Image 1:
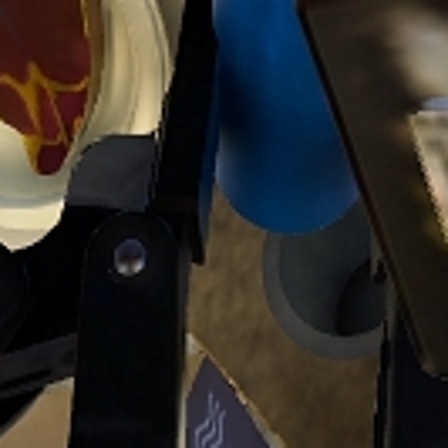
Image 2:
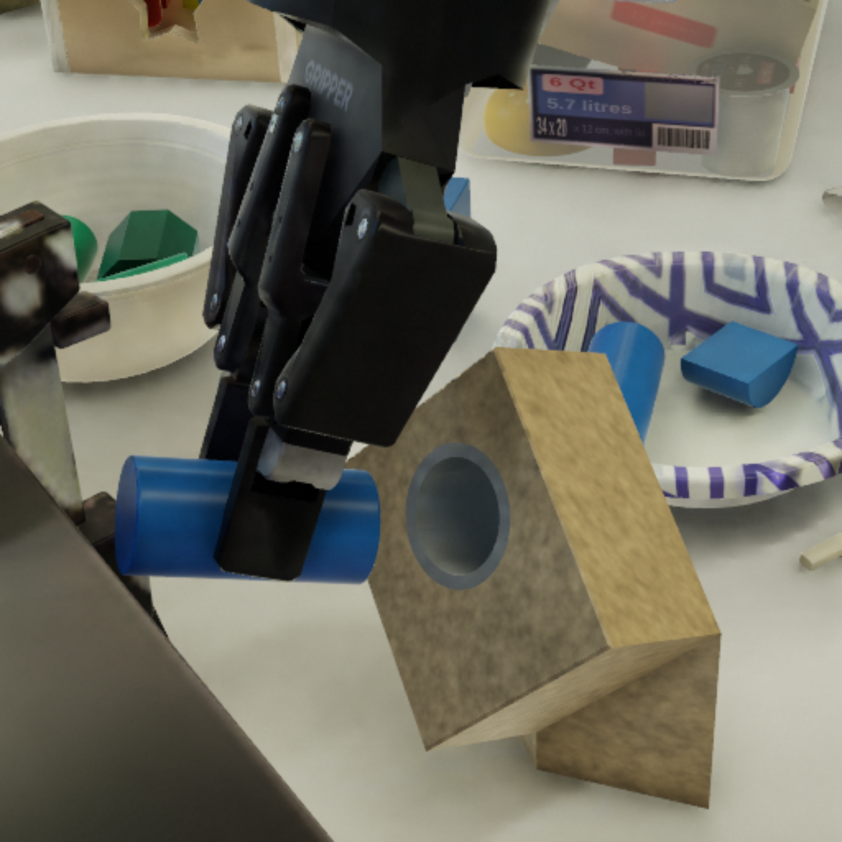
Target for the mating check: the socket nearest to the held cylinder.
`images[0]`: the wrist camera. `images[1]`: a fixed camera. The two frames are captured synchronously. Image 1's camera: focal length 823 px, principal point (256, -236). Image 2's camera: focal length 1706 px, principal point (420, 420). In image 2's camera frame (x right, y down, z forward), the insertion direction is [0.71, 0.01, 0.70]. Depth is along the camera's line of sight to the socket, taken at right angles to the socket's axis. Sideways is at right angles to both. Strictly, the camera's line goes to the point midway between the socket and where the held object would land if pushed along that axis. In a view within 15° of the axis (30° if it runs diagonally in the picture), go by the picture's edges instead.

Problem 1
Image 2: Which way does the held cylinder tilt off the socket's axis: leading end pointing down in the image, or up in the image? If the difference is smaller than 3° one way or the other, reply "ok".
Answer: Down

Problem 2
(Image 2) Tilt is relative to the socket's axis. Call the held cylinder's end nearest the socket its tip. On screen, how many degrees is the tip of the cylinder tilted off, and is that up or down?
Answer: 5°, down

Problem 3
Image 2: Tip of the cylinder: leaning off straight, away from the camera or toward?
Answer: Toward

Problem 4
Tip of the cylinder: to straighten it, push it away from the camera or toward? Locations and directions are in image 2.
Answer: Away

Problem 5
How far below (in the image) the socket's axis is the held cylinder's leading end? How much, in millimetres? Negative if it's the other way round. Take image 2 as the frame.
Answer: 1.9

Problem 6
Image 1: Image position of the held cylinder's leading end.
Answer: (288, 159)

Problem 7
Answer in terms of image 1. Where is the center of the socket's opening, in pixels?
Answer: (347, 250)

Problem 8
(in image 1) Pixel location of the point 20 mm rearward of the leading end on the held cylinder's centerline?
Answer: (293, 91)

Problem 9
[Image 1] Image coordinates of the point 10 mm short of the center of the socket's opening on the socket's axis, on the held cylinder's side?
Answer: (331, 227)

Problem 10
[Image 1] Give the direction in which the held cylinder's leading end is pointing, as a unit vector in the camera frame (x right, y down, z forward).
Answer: [-0.02, 0.86, 0.52]

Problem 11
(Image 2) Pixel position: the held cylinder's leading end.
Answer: (362, 527)

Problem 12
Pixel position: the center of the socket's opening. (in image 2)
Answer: (456, 516)

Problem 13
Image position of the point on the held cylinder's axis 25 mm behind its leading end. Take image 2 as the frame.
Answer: (266, 522)

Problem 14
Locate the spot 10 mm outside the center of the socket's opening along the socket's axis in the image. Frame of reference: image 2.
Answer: (429, 517)

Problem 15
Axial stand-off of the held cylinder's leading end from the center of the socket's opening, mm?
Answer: 33.2 mm

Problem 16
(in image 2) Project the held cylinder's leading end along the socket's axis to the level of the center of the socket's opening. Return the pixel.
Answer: (454, 523)

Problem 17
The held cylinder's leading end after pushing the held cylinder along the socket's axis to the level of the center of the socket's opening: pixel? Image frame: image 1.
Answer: (346, 240)
